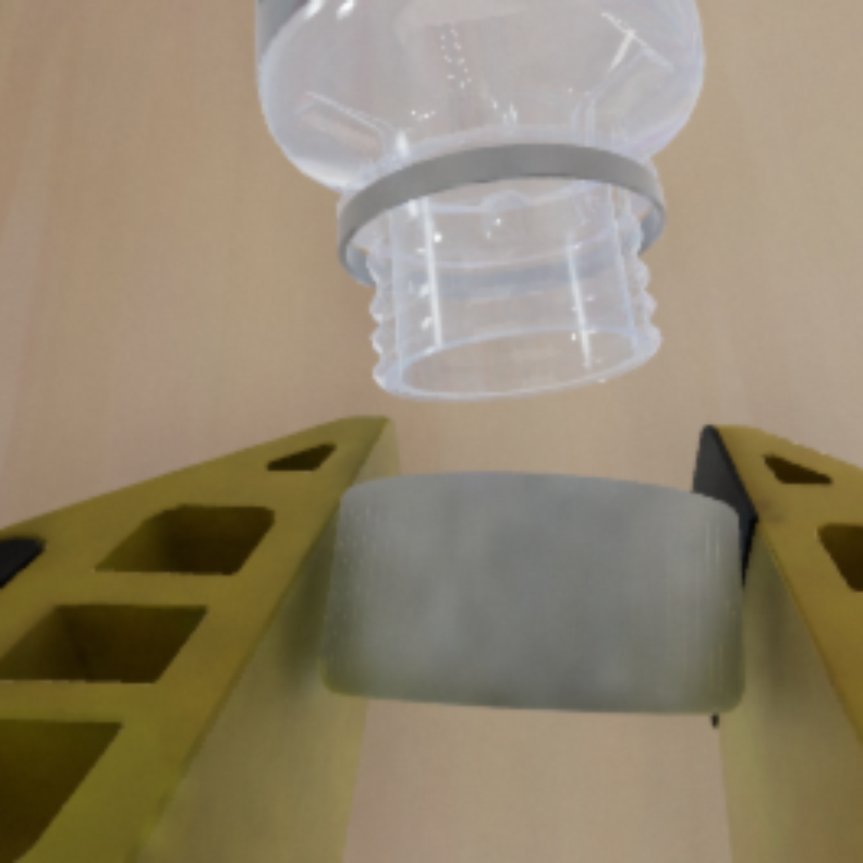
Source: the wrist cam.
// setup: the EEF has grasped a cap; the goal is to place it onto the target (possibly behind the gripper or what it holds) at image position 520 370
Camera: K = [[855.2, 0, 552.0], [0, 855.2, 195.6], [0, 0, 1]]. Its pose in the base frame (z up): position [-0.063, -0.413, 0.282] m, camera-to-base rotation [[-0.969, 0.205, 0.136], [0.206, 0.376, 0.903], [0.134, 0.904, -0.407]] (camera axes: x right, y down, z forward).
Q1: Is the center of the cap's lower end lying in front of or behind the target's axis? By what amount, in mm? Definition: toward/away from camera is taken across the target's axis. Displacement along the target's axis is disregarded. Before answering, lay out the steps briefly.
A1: Leading end at [539, 511], target at [520, 370]
Gap along the axis ≈ 13.7 mm
Pushed straight on, it lands at [521, 361]
Its miss has a component of 8.4 px toward the viewer
Scale that way ≈ 2.37 px/mm
Offset = 8.4 / 2.37 = 3.5 mm
Final answer: In front, 3.5 mm
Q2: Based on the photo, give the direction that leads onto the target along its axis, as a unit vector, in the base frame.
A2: [0.00, 0.00, -1.00]
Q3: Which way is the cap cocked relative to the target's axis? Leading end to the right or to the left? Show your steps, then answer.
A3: Leading end at [539, 511]
10 mm back along its center line: [533, 637]
If it were straight, that would be at [554, 635]
The difference has a component of 21.2 px to the left
At about 11.9 px/mm, that's 21.2 / 11.9 = 1.8 mm
Its back end leans asin(1.8 / 10) = 10° that way, so its leading end points to the right
Final answer: Right
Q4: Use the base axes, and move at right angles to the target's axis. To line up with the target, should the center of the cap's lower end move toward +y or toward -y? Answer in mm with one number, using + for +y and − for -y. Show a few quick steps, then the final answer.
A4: Move to the right ≈ -0.2 mm, along [-0.98, 0.21, 0.00]
Move away from the viewer ≈ 3.6 mm, along [0.21, 0.98, 0.00]
y: -0.2 × 0.21 + 3.6 × 0.98 = 3.5 mm
Final answer: 3.5
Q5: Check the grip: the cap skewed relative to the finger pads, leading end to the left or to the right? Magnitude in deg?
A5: Right, 1 deg
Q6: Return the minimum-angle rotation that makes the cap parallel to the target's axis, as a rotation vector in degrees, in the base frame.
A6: [-7, -9, 0]
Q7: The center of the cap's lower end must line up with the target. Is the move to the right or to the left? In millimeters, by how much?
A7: Left, 0.2 mm
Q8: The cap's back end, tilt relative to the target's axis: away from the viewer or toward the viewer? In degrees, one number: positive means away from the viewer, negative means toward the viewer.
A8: -5
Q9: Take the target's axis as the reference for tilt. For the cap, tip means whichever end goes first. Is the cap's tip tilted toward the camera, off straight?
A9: No.
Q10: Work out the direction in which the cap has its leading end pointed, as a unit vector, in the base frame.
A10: [-0.16, 0.12, -0.98]
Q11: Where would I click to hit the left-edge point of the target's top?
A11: [375, 389]
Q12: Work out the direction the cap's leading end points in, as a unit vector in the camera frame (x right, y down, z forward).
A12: [0.04, -0.87, 0.48]
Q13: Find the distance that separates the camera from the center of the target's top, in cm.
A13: 8.7 cm
